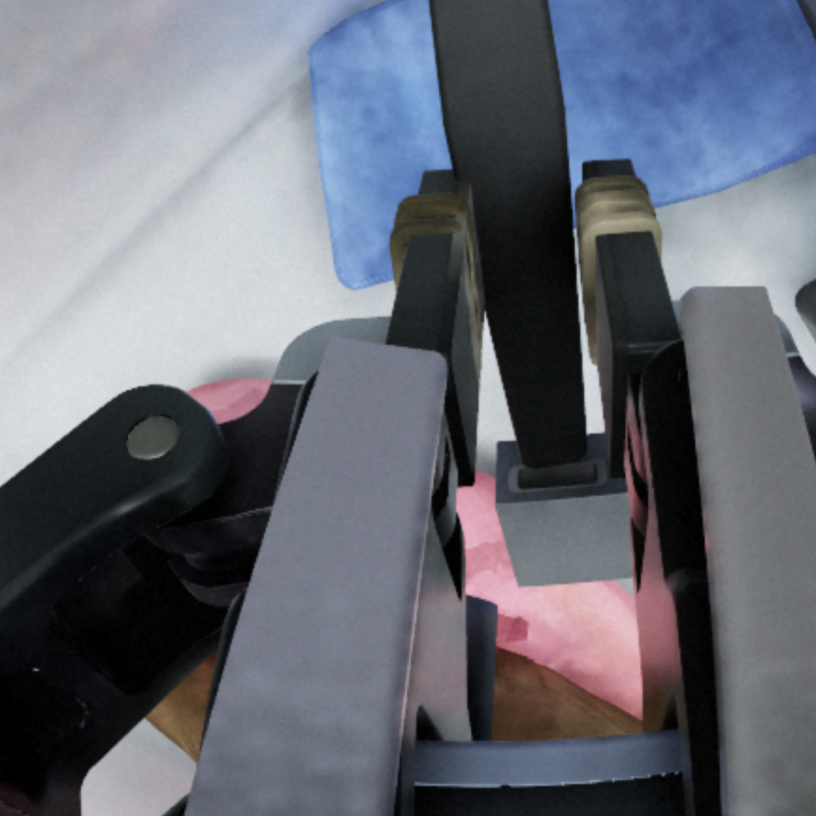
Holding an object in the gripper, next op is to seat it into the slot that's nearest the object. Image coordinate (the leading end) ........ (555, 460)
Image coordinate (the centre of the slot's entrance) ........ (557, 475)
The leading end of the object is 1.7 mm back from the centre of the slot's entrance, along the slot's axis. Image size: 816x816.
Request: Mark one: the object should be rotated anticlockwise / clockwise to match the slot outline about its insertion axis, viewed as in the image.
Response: clockwise
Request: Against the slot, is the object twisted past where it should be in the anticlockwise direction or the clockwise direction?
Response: anticlockwise
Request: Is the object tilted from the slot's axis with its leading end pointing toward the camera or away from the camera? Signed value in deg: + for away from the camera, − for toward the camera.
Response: 1
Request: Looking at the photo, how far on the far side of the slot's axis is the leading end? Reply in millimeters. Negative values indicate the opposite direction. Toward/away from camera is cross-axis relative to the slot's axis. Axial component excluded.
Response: 2.5
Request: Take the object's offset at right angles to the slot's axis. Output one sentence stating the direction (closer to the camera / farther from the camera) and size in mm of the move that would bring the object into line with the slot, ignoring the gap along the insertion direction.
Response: Move it 2.5 mm closer to the camera.
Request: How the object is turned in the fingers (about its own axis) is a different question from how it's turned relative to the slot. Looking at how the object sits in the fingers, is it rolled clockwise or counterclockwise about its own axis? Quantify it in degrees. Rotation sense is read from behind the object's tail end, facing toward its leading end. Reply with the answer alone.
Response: Counterclockwise, 7°
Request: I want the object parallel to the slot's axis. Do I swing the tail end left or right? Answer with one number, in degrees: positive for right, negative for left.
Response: 0
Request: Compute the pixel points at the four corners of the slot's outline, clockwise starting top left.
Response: (517, 468), (596, 461), (598, 483), (517, 489)
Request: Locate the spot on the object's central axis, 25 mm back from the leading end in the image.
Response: (543, 375)
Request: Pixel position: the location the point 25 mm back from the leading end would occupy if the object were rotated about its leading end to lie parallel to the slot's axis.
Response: (543, 373)
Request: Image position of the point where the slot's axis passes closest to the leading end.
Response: (556, 470)
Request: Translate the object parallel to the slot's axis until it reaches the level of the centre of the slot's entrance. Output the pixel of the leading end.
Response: (556, 465)
